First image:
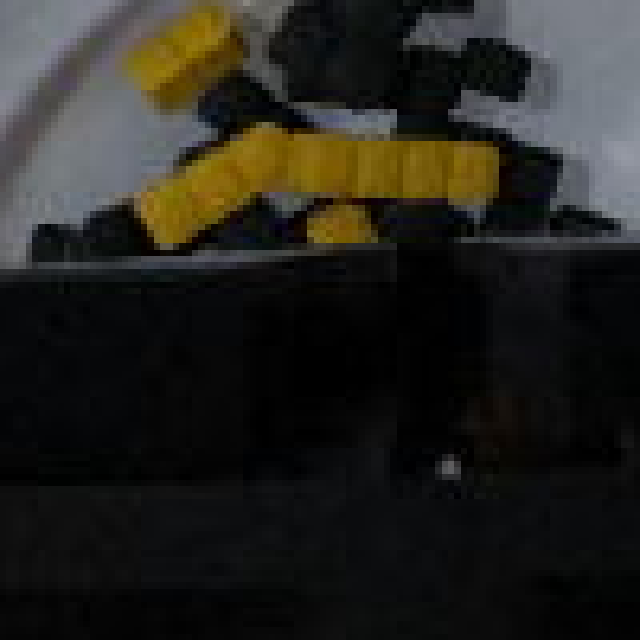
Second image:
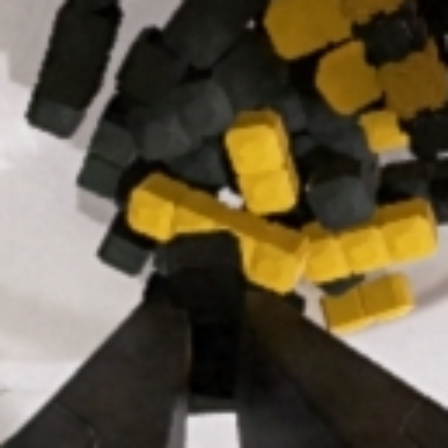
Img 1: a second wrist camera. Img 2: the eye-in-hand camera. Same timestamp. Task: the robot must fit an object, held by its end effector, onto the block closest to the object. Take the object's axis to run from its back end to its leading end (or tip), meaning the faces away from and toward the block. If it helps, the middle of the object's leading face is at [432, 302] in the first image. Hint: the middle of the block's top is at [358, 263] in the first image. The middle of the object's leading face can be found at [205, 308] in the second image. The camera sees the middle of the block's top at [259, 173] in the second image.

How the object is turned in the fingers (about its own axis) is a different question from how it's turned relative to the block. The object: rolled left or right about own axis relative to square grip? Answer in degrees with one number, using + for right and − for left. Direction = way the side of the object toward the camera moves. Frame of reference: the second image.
-5

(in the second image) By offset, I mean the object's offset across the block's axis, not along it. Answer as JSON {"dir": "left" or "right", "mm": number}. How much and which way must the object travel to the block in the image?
{"dir": "right", "mm": 1.7}

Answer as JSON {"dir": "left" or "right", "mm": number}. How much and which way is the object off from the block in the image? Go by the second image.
{"dir": "left", "mm": 1.7}

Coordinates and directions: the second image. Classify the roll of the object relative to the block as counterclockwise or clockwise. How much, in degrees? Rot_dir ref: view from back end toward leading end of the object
15° clockwise

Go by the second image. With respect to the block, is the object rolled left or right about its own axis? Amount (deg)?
15° right

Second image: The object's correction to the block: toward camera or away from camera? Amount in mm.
Toward camera, 1.0 mm.

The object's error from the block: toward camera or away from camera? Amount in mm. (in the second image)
Away from camera, 1.0 mm.

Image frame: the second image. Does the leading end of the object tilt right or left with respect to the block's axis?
left
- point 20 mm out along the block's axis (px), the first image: [393, 291]
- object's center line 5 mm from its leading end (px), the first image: [431, 310]
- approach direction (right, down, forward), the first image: [-0.26, 0.03, 0.97]
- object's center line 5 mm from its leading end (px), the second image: [208, 337]
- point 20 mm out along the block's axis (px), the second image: [237, 252]
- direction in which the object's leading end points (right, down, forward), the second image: [-0.04, -0.51, 0.86]
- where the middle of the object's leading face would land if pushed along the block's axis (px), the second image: [246, 176]
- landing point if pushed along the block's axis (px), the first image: [372, 257]

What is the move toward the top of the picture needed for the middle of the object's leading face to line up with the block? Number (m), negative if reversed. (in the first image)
-0.0008
